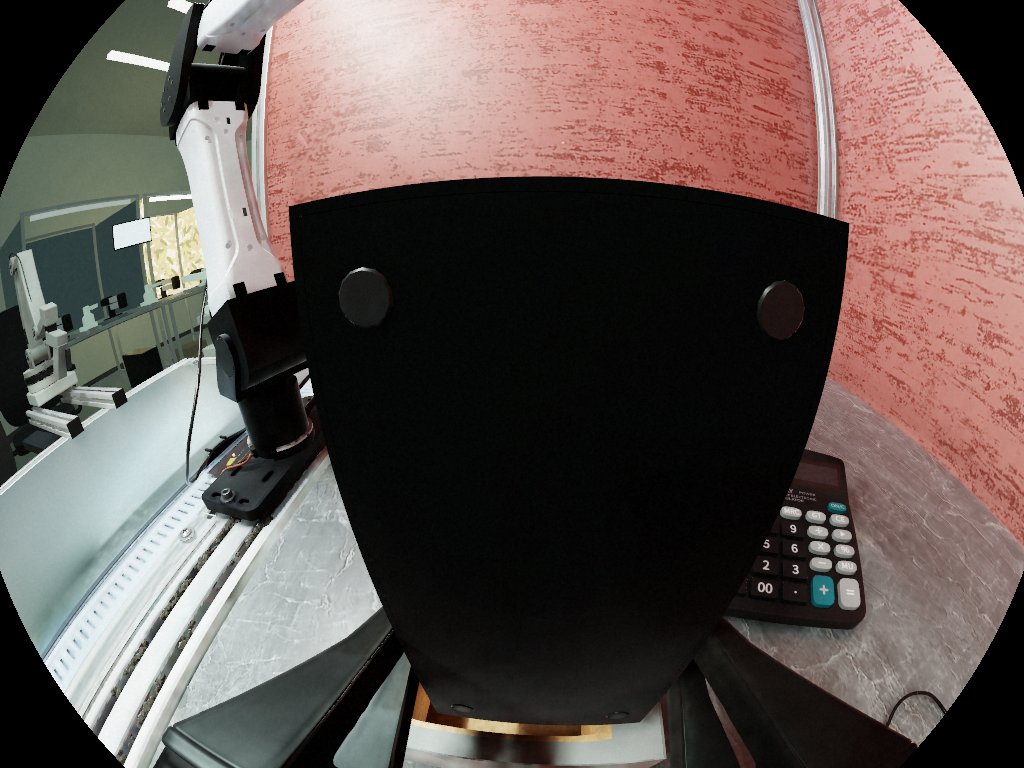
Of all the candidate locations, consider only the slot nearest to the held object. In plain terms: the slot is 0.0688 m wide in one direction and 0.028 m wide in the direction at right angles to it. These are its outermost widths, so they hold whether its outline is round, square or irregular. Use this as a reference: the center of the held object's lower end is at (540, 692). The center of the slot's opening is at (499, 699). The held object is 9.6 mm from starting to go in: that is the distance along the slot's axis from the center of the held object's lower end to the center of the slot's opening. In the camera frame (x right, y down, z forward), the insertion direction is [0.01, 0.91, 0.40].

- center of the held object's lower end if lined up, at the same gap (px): (498, 691)
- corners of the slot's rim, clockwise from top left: (417, 655), (593, 670), (595, 735), (399, 716)
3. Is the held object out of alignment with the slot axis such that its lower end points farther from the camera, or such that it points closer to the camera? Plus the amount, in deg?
closer, 1.4°
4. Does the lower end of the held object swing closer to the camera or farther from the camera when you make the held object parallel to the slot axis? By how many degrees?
farther, 1.4°
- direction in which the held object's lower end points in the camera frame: [0.01, 0.92, 0.38]
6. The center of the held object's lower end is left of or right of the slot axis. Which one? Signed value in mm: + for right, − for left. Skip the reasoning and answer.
14
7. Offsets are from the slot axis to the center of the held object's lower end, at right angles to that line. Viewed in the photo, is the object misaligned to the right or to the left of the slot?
Right
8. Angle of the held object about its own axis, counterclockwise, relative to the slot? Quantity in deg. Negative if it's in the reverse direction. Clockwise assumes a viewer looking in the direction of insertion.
-0.4
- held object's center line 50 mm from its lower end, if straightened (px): (549, 628)
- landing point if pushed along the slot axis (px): (539, 700)
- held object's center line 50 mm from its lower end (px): (549, 624)
